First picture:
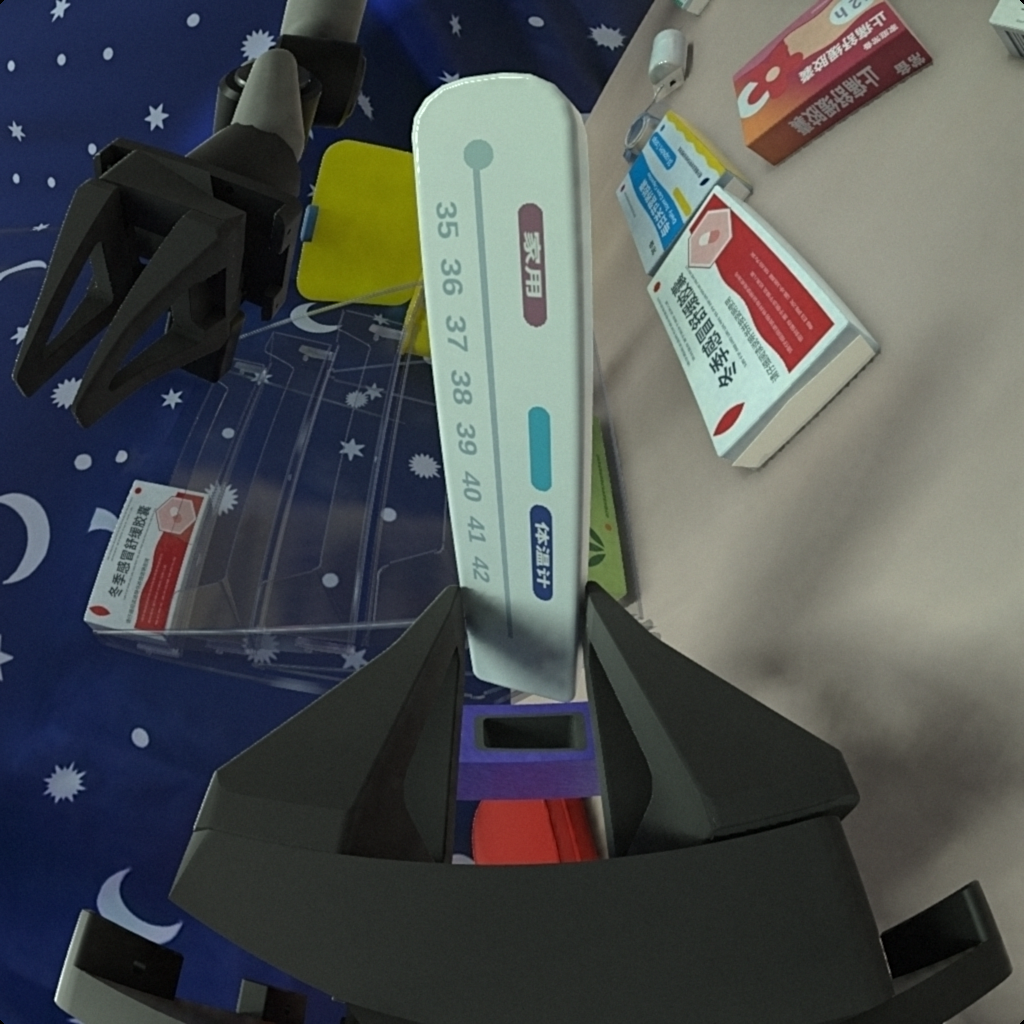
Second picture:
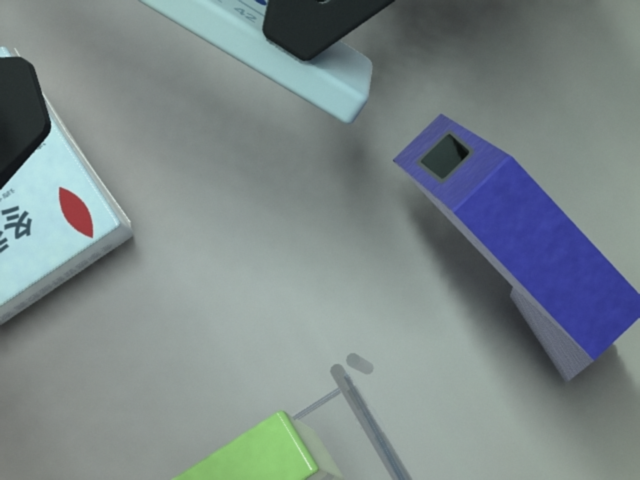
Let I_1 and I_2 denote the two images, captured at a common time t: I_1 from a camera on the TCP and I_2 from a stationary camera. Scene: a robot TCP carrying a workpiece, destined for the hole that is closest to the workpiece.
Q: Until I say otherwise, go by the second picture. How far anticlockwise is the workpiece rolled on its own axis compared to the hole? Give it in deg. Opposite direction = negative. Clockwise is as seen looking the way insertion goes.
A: -19

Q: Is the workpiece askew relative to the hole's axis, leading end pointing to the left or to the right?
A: right

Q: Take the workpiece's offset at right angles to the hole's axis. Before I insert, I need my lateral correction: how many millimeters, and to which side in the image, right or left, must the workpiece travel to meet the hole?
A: 5 mm, right

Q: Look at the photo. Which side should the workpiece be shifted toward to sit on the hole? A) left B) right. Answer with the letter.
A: B

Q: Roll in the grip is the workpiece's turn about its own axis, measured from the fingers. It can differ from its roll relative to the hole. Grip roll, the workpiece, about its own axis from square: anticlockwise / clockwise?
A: clockwise
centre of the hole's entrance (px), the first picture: [529, 733]
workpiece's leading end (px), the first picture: [527, 682]
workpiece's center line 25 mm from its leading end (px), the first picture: [524, 615]
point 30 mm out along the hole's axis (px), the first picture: [527, 696]
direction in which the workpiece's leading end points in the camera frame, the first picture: [0.05, 0.87, 0.50]
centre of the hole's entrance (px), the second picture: [445, 155]
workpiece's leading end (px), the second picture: [364, 94]
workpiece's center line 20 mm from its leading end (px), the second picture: [303, 57]
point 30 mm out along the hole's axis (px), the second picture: [374, 79]
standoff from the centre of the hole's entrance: 29 mm
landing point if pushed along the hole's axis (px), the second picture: [433, 167]
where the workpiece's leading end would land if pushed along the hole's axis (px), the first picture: [529, 719]
